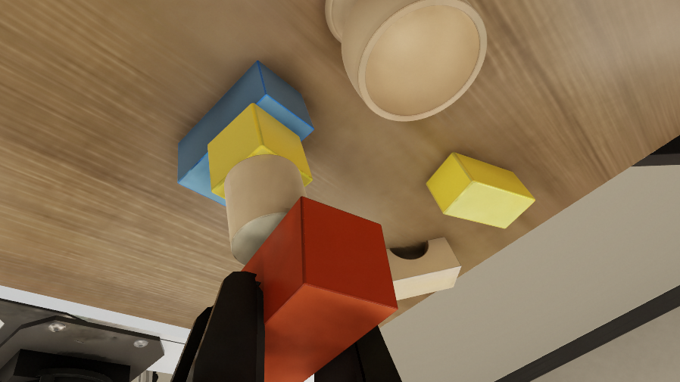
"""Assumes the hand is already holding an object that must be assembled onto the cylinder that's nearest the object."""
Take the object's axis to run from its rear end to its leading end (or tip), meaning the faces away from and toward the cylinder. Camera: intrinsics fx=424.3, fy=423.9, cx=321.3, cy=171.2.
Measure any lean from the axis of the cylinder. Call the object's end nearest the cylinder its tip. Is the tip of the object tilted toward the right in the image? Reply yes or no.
yes
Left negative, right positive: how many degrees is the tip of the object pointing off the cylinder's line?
10°
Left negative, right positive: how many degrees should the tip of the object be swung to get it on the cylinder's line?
-10°
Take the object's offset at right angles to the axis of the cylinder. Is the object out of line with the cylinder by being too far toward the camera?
No
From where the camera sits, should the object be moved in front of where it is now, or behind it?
in front
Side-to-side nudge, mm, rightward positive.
-5.1 mm
